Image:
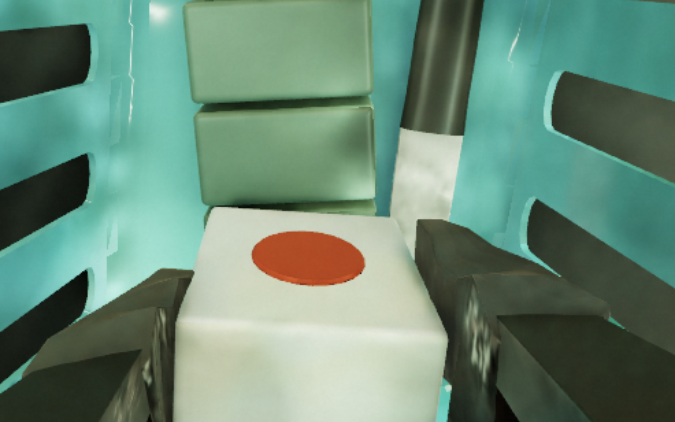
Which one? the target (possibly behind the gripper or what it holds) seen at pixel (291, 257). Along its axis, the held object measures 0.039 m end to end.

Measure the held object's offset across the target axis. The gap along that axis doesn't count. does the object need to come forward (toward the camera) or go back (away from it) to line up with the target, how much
back, 3.1 mm
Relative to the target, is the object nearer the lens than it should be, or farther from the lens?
Nearer
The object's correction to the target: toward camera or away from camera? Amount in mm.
Away from camera, 3.1 mm.
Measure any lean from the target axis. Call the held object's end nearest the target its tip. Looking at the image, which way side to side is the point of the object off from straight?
Left
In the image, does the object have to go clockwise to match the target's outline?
No.
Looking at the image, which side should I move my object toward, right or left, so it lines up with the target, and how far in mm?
Left, 1.8 mm
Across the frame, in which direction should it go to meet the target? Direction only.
left
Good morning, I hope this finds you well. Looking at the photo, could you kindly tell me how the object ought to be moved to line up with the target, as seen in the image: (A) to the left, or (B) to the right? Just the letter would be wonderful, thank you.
A
